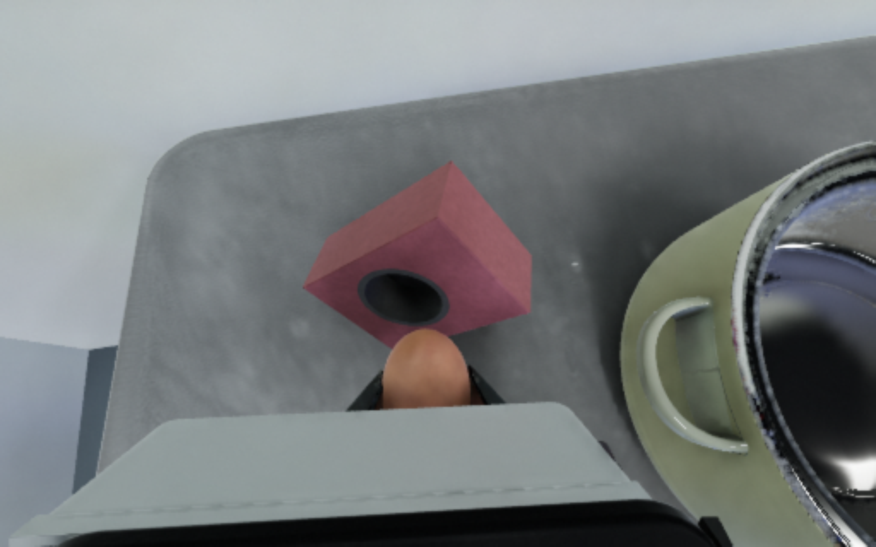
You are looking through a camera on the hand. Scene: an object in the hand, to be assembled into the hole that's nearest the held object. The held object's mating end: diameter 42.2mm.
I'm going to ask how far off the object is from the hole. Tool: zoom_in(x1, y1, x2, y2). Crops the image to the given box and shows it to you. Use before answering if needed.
zoom_in(330, 190, 580, 440)
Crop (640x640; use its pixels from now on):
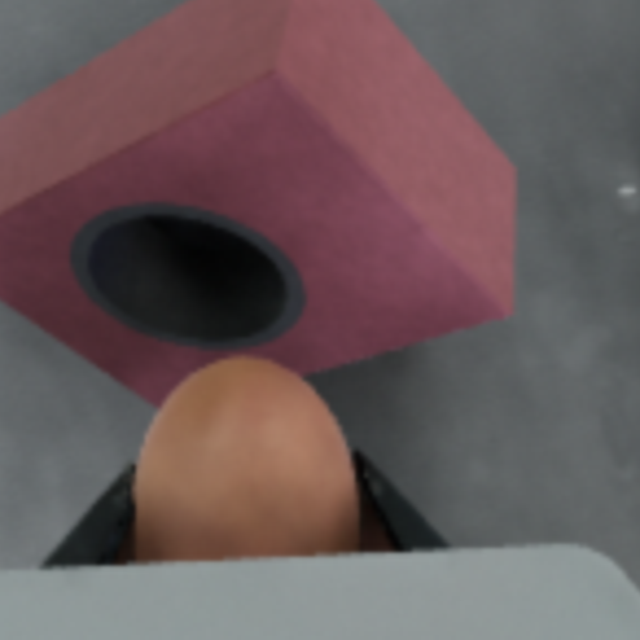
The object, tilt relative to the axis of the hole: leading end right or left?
Left
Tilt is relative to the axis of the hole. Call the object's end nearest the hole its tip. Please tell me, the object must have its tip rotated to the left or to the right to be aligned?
To the right.
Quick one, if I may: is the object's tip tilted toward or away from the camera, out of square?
Toward
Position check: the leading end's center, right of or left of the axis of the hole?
Right
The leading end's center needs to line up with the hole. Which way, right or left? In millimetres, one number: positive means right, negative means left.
-14.8
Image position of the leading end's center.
(241, 361)
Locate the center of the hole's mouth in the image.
(187, 282)
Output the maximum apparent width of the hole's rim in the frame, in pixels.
205
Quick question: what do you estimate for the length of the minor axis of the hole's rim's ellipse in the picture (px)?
117
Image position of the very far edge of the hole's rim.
(176, 335)
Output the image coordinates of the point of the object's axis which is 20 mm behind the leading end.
(244, 461)
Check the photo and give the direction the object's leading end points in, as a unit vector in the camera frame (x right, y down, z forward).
[-0.05, -0.89, 0.46]
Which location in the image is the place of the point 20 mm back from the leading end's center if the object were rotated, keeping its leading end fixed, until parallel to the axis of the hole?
(221, 451)
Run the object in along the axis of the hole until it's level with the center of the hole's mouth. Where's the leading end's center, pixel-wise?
(256, 291)
